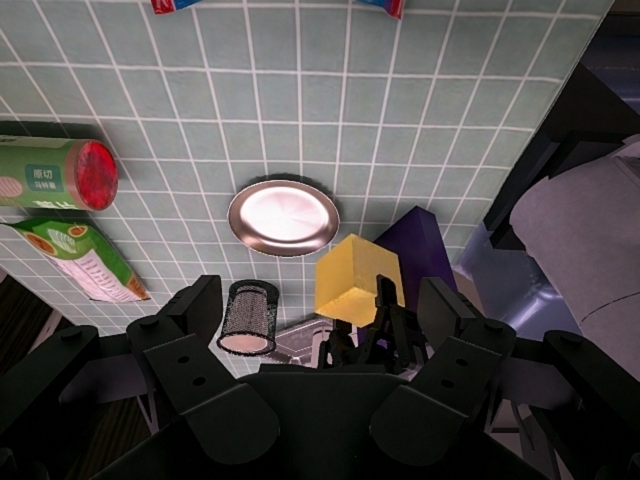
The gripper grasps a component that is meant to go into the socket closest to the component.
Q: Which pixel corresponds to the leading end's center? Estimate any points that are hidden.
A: [379, 291]
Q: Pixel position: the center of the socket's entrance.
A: [383, 294]
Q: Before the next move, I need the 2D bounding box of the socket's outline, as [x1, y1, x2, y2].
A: [363, 256, 409, 332]
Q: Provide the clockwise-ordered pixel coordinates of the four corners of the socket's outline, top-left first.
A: [363, 283], [400, 256], [409, 308], [367, 332]
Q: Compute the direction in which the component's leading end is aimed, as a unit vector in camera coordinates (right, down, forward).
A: [0.81, 0.37, 0.45]
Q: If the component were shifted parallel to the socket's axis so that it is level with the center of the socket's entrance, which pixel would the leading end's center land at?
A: [385, 293]
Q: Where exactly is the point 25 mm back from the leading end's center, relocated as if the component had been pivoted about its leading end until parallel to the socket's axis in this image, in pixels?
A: [362, 285]
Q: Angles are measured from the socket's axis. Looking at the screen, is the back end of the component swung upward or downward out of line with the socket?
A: upward
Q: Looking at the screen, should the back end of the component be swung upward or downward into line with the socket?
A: downward
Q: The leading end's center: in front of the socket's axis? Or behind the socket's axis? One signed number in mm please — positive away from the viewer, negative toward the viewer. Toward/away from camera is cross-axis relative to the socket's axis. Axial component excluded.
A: -2.8
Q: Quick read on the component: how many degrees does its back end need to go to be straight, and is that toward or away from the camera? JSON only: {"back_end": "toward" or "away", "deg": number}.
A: {"back_end": "away", "deg": 2.8}
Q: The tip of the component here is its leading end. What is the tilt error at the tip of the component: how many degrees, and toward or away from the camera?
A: 2.8° away from the camera
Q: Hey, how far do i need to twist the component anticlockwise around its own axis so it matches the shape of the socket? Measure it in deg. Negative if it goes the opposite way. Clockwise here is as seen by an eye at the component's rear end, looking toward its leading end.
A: 1.6
